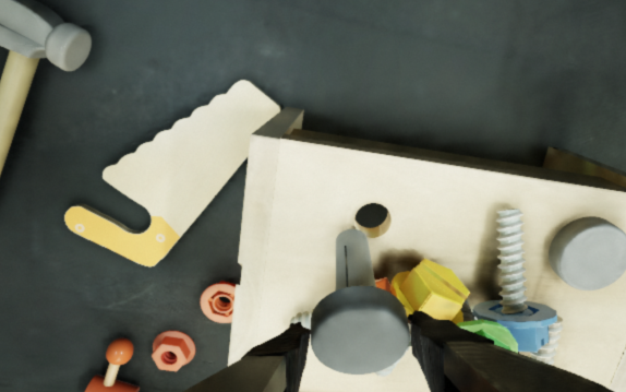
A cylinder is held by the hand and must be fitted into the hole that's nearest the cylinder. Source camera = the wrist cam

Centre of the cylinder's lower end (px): x=351, y=241
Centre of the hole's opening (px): x=372, y=220
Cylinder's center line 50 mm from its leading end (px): x=359, y=332
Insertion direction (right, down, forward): [-0.04, -0.31, 0.95]
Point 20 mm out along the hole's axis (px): x=377, y=238
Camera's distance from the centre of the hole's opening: 18.9 cm
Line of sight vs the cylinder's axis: 37°
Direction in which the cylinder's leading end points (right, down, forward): [-0.04, -0.52, 0.86]
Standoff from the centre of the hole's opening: 5 mm
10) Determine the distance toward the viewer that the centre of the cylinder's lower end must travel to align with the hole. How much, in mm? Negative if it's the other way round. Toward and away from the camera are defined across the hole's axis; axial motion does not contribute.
6
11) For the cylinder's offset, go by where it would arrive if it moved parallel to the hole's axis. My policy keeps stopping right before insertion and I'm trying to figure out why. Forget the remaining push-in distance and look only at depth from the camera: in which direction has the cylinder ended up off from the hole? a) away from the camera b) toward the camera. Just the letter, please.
a
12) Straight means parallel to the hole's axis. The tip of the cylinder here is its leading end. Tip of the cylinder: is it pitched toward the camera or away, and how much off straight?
Toward, 13°
